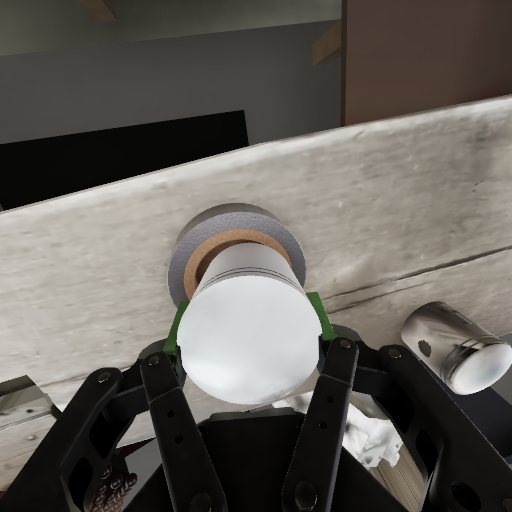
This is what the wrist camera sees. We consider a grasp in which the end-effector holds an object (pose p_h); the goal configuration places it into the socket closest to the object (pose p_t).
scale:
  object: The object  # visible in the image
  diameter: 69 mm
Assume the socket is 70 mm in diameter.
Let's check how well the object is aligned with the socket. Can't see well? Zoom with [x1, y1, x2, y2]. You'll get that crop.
[160, 230, 380, 450]
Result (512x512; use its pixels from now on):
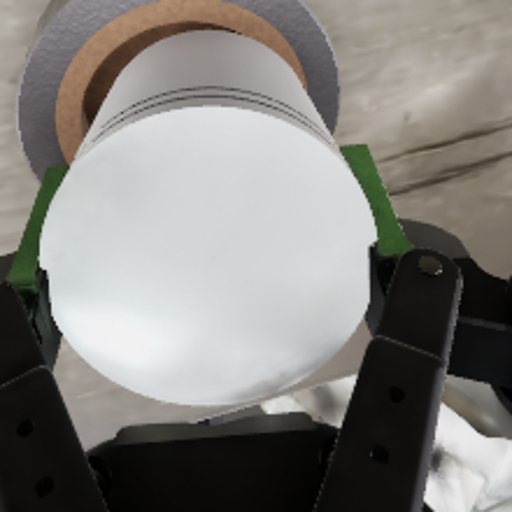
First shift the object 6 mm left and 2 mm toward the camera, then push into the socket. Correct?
Not yet. Tilt the object's rear end 6 deg right and 12 deg away from the camera, pivoting on its leading end. Then make that move, and slide it straight in.
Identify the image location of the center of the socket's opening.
(186, 118)
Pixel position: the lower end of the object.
(208, 133)
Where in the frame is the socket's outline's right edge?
(284, 91)
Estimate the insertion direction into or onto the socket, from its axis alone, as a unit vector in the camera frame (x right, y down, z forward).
[-0.18, -0.41, 0.89]
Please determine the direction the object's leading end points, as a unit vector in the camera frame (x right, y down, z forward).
[-0.03, -0.25, 0.97]
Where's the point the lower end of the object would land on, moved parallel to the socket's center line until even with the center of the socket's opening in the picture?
(203, 118)
